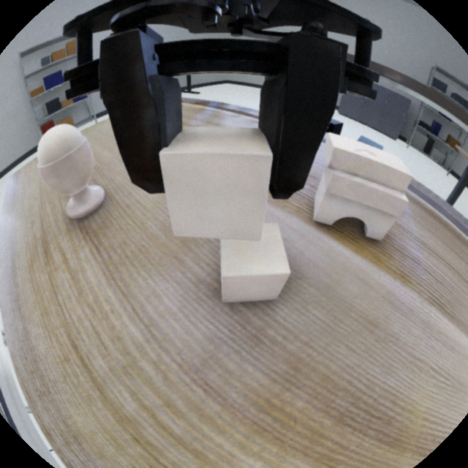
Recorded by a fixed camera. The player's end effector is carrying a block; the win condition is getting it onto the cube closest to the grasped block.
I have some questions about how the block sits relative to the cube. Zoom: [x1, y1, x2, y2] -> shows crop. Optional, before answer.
[80, 90, 340, 350]
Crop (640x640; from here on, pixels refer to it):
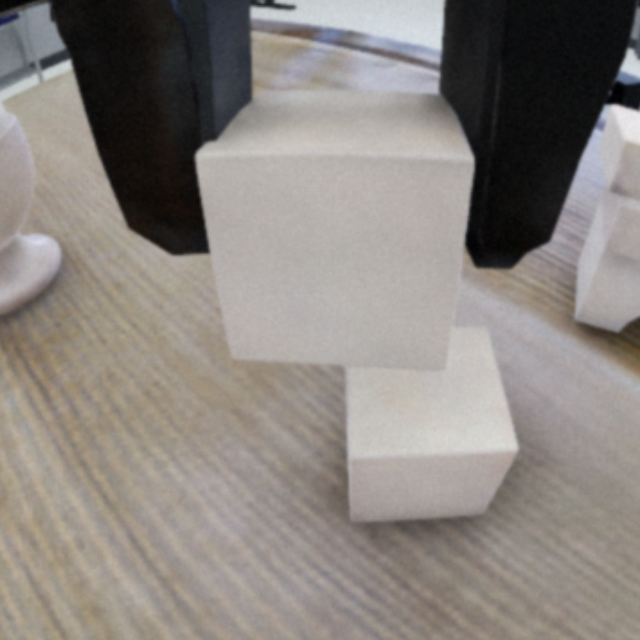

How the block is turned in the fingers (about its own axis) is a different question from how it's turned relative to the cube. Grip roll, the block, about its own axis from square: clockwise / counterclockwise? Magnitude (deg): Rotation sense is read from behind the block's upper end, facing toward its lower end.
Clockwise, 5.4°

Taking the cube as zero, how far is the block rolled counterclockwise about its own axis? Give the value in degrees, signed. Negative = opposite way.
-5.9

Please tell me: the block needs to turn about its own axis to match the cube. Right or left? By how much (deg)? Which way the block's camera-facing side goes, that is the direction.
Right, 5.9°

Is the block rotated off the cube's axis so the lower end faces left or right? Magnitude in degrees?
Right, 0.8°

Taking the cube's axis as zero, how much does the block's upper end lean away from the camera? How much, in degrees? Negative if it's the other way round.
+7.5

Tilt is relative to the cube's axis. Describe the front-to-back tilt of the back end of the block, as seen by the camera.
Leaning away from the camera
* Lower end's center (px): (345, 304)
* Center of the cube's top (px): (426, 384)
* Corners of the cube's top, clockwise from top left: (344, 326), (488, 323), (521, 449), (347, 459)
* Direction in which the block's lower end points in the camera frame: [-0.03, 0.74, 0.67]
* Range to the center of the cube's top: 9.2 cm
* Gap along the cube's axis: 19.8 mm
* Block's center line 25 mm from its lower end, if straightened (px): (343, 157)
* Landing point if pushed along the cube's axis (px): (347, 382)
